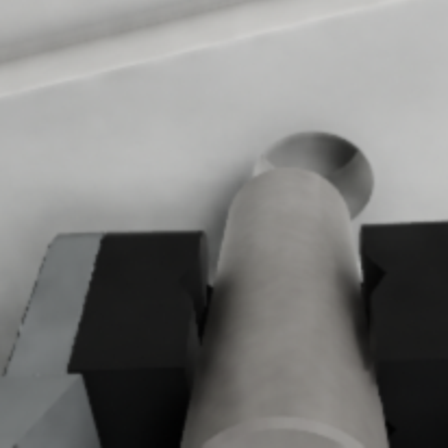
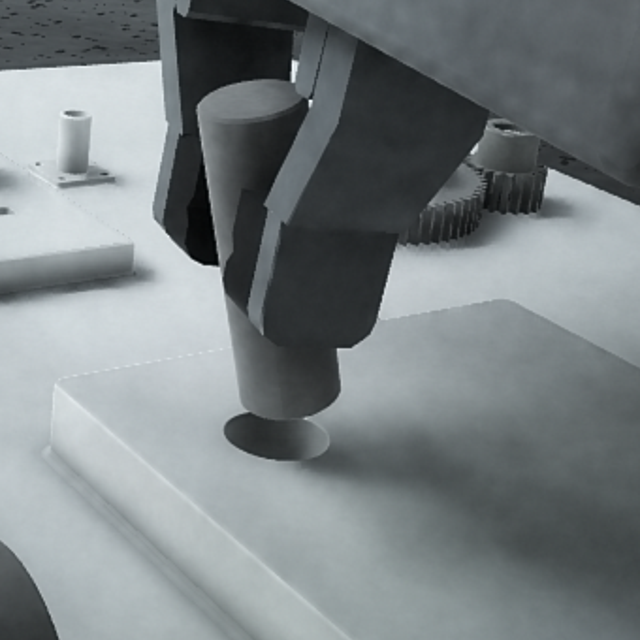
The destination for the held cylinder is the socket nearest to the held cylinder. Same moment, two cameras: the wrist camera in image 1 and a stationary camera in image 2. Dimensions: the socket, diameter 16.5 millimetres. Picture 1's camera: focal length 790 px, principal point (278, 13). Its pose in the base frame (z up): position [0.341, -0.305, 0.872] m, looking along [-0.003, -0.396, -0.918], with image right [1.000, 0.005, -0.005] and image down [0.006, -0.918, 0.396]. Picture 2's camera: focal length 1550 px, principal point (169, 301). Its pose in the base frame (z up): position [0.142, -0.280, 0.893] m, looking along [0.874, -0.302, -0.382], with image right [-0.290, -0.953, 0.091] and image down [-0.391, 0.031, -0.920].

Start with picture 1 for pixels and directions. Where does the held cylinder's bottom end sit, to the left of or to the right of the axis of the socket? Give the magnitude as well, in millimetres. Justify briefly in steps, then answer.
Leading end at (288, 224), socket at (312, 184)
Gap along the axis ≈ 8.9 mm
Pushed straight in, it lands at (288, 184)
Its miss has a component of 24.1 px to the left
Scale that way ≈ 7.15 px/mm
Offset = 24.1 / 7.15 = 3.4 mm
Answer: Left, 3.4 mm
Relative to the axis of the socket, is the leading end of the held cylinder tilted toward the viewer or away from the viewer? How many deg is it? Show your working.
Leading end at (288, 224)
30 mm back along its center line: (286, 360)
If it were straight, that would be at (290, 428)
The difference has a component of 58.8 px toward the viewer
At about 7.79 px/mm, that's 58.8 / 7.79 = 7.5 mm
Its back end leans asin(7.5 / 30) = 14° that way, so its leading end points away from the viewer
Answer: Away, 14°
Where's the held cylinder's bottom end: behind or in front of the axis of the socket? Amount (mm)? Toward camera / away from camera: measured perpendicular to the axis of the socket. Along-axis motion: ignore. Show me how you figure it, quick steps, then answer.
Picture 1: leading end at (288, 224), socket at (312, 184)
Picture 2: leading end at (290, 394), socket at (276, 434)
Let g be the gap along the axis, d the offset away from picture 1's camera, and s the offset to the right in picture 1
s ≈ -3.4 mm
In picture 1 it looks 4.9 mm out along the axis: 0.58 g + 0.81 d + 0.02 s = 4.9
In picture 2 it looks 6.5 mm out along the axis: 0.89 g + 0.2 d + 0.4 s = 6.5
Solving: g = 8.9 mm, d = -0.2 mm
Answer: In front, 0.2 mm
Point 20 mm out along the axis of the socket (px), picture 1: (318, 286)
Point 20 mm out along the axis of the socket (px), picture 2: (291, 320)
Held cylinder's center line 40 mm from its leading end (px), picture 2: (259, 159)
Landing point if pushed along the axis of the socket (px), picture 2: (283, 444)
